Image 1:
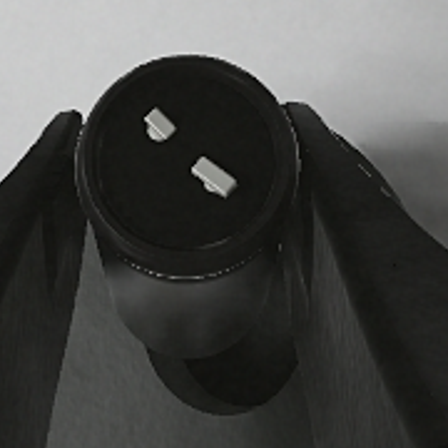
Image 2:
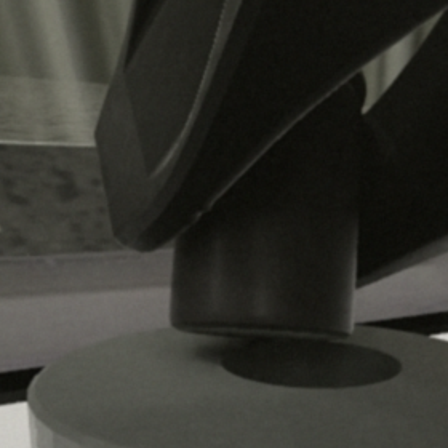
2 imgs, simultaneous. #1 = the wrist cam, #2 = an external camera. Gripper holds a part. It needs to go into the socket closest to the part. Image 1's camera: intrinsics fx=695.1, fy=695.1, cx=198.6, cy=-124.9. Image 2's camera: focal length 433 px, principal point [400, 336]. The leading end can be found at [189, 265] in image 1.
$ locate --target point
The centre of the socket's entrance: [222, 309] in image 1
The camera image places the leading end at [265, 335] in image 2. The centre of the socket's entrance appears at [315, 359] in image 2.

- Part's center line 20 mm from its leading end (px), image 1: [188, 220]
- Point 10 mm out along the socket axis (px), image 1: [212, 305]
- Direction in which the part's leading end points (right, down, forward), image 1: [0.00, 0.72, 0.69]
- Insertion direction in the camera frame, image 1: [0.19, 0.56, 0.80]
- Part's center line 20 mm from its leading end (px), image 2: [272, 213]
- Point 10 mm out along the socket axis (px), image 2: [318, 299]
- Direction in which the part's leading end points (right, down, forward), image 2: [-0.04, 1.00, -0.07]
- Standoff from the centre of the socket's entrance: 0.34 cm
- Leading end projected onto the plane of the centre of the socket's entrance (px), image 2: [265, 356]
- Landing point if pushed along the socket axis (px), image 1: [193, 267]
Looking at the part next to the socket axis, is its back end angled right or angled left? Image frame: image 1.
Right
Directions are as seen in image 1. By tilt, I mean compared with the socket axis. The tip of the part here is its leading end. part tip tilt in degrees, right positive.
-11
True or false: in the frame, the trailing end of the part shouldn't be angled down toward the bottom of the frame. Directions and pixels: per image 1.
False
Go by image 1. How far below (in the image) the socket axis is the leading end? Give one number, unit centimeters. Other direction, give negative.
-0.63
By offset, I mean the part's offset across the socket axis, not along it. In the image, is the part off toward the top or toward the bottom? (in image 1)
Top
